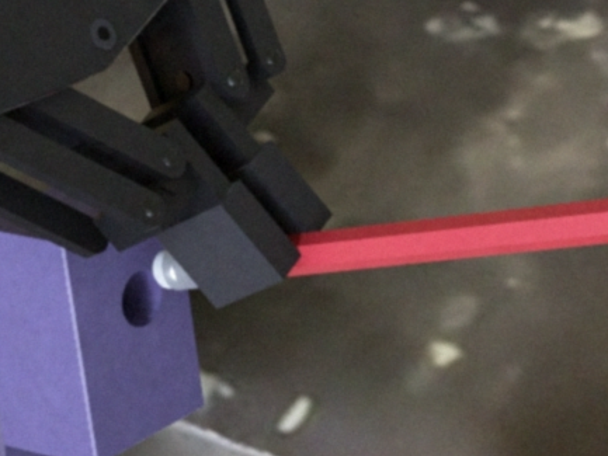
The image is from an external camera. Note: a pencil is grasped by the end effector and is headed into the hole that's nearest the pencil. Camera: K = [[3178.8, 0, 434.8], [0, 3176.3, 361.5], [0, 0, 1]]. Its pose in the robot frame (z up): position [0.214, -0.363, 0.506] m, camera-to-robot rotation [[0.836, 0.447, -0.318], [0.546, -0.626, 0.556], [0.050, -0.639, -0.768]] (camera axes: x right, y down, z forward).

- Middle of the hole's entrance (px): [141, 298]
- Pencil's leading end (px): [162, 269]
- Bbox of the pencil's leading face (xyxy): [149, 250, 175, 288]
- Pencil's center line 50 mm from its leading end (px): [392, 244]
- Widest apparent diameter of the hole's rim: 58 px
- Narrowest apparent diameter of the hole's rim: 39 px
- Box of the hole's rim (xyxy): [121, 269, 161, 327]
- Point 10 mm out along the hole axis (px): [183, 306]
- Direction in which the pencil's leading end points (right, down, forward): [-0.81, 0.07, 0.59]
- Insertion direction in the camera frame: [-0.79, -0.16, 0.60]
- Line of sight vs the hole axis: 48.1°
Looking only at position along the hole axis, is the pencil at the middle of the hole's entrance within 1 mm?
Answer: No
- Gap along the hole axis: 7.4 mm
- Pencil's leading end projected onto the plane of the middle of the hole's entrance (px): [131, 263]
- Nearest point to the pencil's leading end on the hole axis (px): [172, 304]
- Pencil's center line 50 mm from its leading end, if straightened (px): [386, 312]
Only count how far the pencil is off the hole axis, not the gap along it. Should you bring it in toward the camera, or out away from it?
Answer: Out away from it
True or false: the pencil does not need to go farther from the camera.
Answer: False
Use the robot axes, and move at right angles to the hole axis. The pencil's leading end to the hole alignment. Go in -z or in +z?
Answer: -z
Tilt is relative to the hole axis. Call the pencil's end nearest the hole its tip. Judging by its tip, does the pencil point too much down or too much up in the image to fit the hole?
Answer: down
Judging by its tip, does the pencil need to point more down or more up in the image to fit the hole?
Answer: up
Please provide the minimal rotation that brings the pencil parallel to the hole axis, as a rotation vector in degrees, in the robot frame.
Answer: [4, 9, -8]
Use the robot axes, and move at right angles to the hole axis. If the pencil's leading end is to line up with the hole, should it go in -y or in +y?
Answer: -y
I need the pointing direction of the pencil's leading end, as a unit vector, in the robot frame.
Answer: [-0.83, -0.15, -0.53]
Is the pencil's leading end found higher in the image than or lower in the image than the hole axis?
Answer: Higher
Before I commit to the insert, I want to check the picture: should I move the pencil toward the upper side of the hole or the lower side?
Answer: Move it toward the lower side in the picture.
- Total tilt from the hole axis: 12.9°
